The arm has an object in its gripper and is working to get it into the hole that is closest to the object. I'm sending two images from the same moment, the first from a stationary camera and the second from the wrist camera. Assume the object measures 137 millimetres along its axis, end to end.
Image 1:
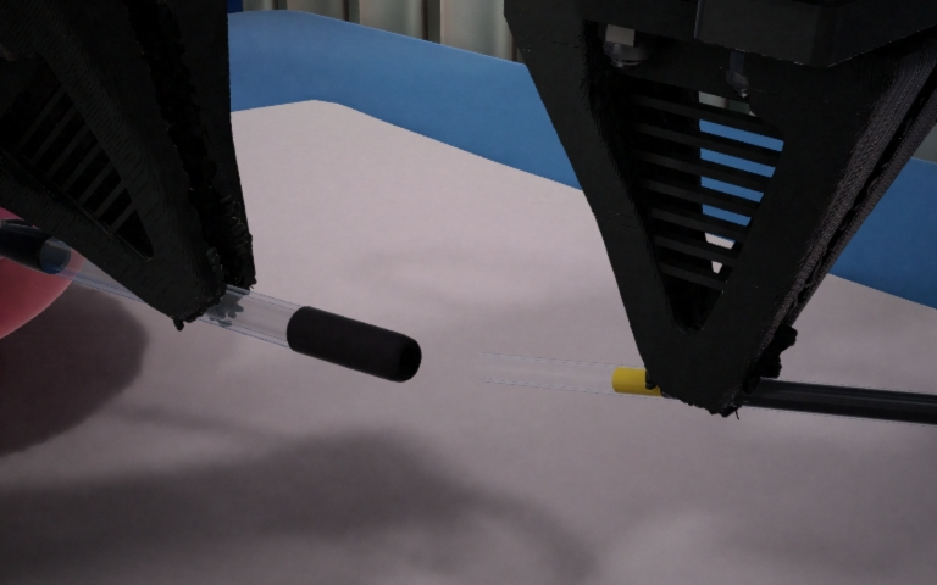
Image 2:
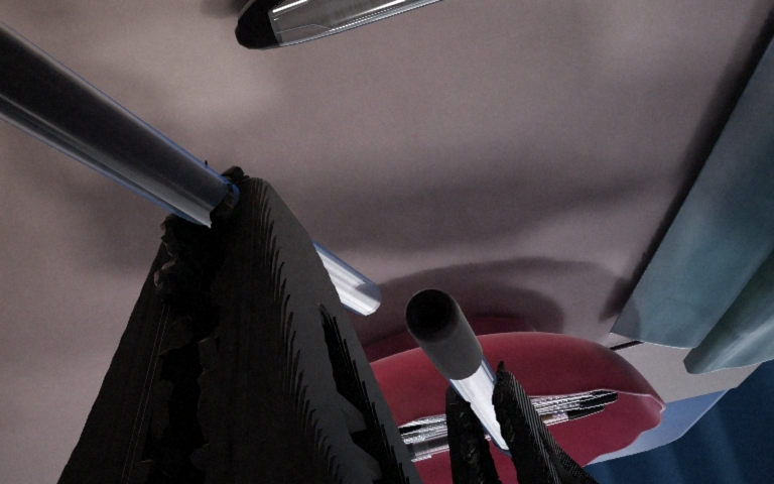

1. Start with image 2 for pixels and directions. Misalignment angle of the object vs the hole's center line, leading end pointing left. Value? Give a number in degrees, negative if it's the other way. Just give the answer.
0.6
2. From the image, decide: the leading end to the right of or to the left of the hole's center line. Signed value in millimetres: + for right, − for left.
-7.8
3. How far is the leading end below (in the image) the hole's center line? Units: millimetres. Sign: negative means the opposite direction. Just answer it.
1.2
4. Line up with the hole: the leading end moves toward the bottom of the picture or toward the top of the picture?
Up
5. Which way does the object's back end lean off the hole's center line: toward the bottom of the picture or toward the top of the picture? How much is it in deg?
Down, 11.5 degrees
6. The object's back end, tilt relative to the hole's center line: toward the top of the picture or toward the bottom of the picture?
Down
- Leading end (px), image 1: [481, 366]
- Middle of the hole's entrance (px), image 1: [408, 361]
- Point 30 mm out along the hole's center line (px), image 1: [534, 404]
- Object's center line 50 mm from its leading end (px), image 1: [711, 388]
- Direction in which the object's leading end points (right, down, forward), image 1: [-0.80, -0.05, 0.59]
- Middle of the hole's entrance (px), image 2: [429, 311]
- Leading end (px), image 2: [364, 297]
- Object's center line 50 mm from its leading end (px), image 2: [237, 219]
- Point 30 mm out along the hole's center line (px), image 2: [380, 237]
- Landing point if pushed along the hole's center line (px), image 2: [384, 322]
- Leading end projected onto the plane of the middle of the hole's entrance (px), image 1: [433, 350]
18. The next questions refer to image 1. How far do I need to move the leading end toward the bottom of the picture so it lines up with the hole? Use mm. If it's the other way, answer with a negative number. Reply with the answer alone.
3.5
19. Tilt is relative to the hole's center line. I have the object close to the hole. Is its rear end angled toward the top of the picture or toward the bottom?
Top
